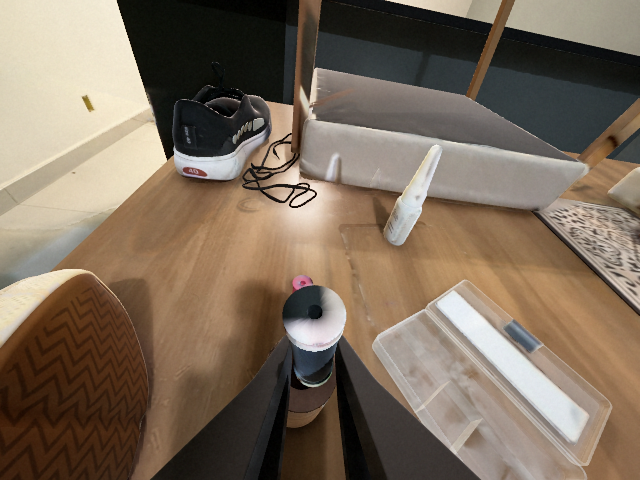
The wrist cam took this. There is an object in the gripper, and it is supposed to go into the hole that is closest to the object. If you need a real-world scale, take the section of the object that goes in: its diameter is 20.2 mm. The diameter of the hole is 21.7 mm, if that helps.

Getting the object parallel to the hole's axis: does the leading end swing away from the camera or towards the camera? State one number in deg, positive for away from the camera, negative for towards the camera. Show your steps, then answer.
If it were straight, the object would be seen about 19° from end-on
It's seen about 14° from end-on
Its top leans 19 - 14 = 5° towards the camera, so its leading end points away from the camera
So: -5
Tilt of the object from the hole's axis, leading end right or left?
right
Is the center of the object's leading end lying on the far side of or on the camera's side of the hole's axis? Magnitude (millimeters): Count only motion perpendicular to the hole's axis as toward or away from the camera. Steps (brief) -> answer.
Leading end at (313, 364), hole at (301, 367)
Gap along the axis ≈ 15.7 mm
Pushed straight in, it lands at (309, 374)
Its miss has a component of 3.0 px towards the camera
Scale that way ≈ 1.91 px/mm
Offset = 3.0 / 1.91 = 1.6 mm
So: camera's side, 1.6 mm
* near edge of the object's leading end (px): (306, 386)
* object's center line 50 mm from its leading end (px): (314, 326)
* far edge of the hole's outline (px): (308, 349)
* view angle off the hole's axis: 18°
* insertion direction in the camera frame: [-0.15, 0.71, 0.69]
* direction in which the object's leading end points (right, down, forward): [-0.03, 0.67, 0.74]
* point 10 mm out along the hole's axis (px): (303, 361)
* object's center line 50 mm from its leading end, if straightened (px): (330, 318)
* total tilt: 8°
